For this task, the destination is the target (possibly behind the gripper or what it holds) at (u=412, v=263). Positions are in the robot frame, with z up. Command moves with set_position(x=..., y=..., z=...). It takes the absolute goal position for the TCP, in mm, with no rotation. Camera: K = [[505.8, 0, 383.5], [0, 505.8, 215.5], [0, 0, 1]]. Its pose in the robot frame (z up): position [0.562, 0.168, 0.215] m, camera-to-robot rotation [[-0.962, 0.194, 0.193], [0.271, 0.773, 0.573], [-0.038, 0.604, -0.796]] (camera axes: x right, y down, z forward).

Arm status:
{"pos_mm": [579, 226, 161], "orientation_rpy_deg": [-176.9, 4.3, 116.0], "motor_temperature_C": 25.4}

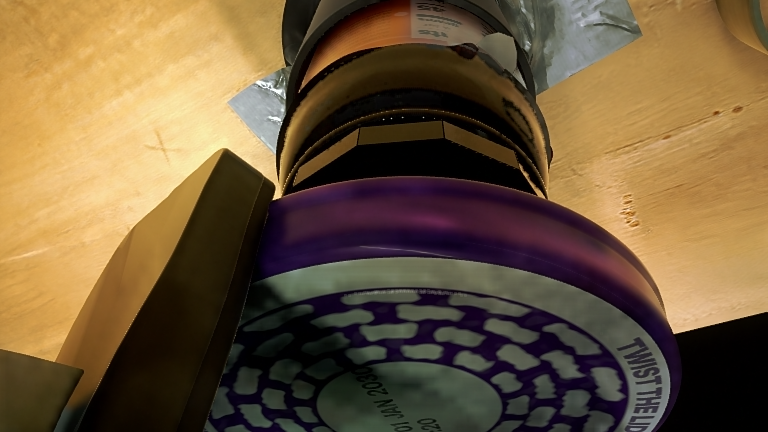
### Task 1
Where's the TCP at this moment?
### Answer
[579, 226, 161]

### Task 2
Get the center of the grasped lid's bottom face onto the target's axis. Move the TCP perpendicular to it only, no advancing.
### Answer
set_position(x=582, y=240, z=161)

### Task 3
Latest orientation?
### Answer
[-176.9, 4.3, 116.0]
